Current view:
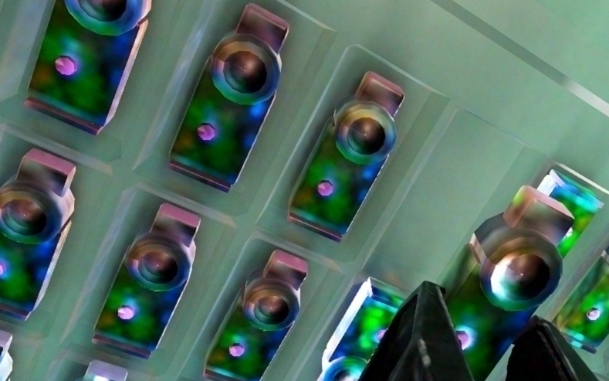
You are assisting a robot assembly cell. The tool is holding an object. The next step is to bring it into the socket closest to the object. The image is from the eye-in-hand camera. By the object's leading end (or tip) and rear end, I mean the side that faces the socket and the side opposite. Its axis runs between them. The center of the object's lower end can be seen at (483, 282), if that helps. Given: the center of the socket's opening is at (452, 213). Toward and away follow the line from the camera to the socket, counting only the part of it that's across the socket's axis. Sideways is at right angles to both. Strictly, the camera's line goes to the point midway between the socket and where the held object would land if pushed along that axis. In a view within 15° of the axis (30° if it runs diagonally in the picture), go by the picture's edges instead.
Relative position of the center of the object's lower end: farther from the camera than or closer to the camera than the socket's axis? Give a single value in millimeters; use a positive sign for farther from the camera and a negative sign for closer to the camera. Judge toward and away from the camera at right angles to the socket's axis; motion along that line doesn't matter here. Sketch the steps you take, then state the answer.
Leading end at (483, 282), socket at (452, 213)
Gap along the axis ≈ 40.2 mm
Pushed straight in, it lands at (436, 183)
Its miss has a component of 33.8 px closer to the camera
Scale that way ≈ 4.37 px/mm
Offset = 33.8 / 4.37 = 7.7 mm
So: -7.7

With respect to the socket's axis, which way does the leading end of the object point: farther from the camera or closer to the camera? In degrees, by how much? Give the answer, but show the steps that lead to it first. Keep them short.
Leading end at (483, 282)
10 mm back along its center line: (500, 318)
If it were straight, that would be at (500, 318)
The difference has a component of 0.0 px farther from the camera
At about 5.73 px/mm, that's 0.0 / 5.73 = 0.0 mm
Its rear end leans asin(0.0 / 10) = 0° that way
So: 0°

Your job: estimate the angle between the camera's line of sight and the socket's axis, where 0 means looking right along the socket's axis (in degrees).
27°

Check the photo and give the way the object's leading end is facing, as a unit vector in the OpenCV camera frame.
[-0.20, -0.50, 0.84]

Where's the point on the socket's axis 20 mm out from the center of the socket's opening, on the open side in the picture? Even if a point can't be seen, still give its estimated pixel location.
(473, 258)
